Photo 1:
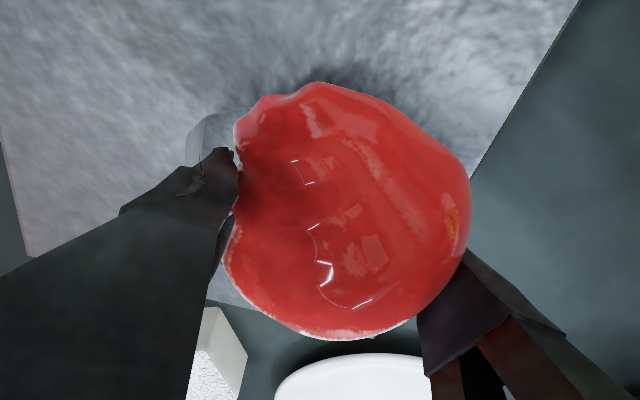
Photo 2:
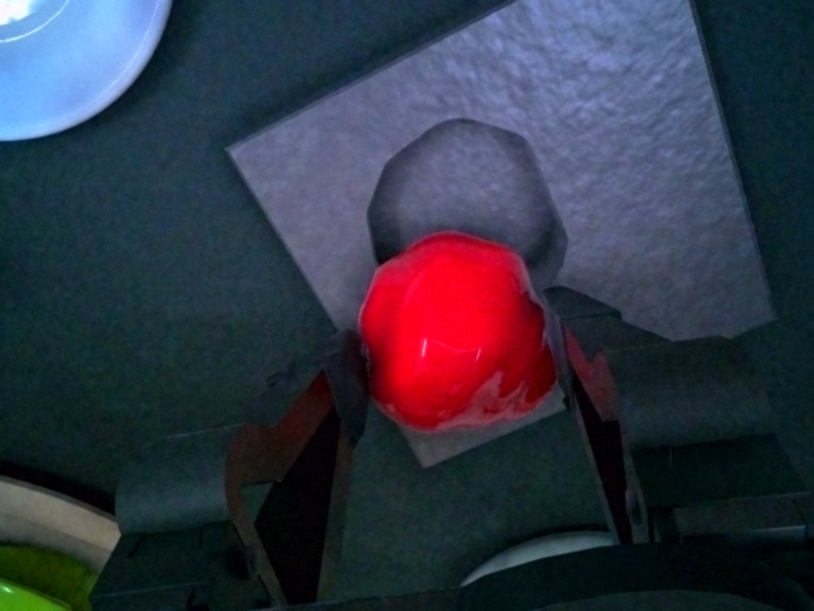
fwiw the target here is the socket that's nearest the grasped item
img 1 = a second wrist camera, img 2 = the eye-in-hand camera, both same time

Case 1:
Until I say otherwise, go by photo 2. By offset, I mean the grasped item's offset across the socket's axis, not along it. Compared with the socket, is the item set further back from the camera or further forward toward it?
Further back
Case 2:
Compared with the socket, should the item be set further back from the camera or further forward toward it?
Further forward
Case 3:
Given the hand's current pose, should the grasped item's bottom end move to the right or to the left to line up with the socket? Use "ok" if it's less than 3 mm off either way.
Right
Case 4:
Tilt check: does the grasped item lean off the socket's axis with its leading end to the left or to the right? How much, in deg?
Right, 7°
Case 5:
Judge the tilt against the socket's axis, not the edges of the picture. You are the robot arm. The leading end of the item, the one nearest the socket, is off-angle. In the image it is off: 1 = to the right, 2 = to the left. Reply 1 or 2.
1
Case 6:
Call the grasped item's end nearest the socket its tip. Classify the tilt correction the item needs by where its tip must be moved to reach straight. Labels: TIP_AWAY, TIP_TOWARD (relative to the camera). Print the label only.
TIP_TOWARD
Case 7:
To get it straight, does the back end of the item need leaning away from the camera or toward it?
Away from the camera
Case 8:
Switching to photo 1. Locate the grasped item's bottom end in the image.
x=332, y=198
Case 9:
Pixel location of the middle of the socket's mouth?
x=268, y=206
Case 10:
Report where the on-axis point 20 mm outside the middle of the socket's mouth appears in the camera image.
x=252, y=263
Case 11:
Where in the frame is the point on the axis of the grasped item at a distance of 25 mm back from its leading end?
x=336, y=300
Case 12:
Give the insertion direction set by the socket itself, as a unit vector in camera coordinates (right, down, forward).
[0.10, -0.63, 0.77]
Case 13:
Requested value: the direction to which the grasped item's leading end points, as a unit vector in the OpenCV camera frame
[-0.01, -0.70, 0.71]
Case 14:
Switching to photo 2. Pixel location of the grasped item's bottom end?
x=460, y=331
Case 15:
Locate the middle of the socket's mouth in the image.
x=468, y=228
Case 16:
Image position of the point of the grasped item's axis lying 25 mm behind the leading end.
x=459, y=385
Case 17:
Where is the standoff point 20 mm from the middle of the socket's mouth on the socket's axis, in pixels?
x=480, y=259
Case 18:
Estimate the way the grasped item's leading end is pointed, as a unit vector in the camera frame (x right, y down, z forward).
[0.07, -0.46, 0.89]
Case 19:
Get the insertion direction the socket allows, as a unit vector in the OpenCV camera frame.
[-0.07, -0.46, 0.89]
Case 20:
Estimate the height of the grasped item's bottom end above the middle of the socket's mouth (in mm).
13.9 mm
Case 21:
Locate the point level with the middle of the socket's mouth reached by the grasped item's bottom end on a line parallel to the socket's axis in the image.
x=453, y=306
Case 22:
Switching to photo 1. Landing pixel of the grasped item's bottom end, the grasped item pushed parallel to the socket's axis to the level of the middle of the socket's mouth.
x=336, y=161
